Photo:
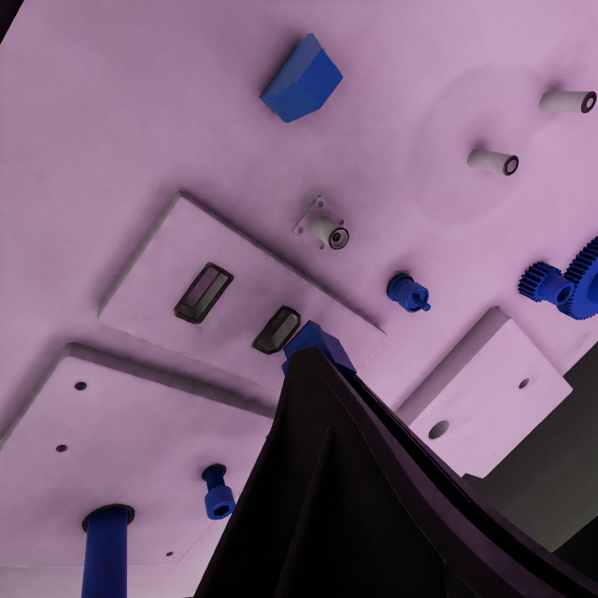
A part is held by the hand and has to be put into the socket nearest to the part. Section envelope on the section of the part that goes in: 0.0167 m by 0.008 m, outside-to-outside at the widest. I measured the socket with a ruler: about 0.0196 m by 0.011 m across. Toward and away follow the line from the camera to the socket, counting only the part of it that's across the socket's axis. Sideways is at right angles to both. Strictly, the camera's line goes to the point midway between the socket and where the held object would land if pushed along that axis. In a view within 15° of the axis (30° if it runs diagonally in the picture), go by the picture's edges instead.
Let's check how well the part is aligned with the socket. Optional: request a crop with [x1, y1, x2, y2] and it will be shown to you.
[220, 280, 340, 400]
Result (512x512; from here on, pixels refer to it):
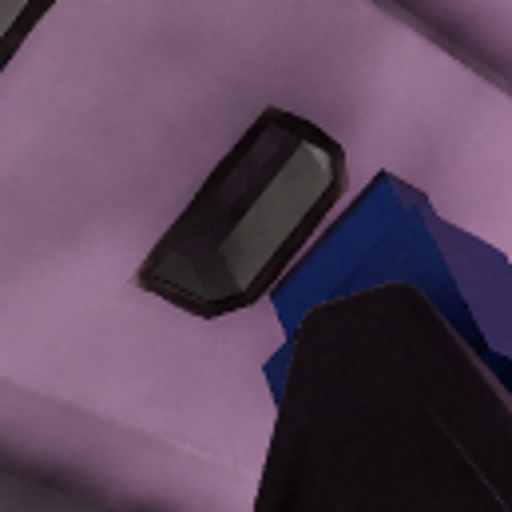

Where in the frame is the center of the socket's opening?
(250, 220)

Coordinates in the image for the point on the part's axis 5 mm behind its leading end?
(370, 282)

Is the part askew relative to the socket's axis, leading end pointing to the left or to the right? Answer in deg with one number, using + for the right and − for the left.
7.0

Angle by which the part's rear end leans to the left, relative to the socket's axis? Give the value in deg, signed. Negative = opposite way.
7.0

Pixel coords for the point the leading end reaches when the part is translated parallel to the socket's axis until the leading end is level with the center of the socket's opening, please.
(316, 193)

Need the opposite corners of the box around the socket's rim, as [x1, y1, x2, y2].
[155, 125, 334, 304]

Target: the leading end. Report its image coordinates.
(353, 246)

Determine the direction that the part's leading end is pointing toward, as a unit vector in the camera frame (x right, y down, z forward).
[-0.29, -0.57, 0.77]

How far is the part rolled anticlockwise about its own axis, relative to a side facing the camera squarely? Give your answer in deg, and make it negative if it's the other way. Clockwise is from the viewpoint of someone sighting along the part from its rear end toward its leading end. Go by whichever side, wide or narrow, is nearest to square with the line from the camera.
29.4
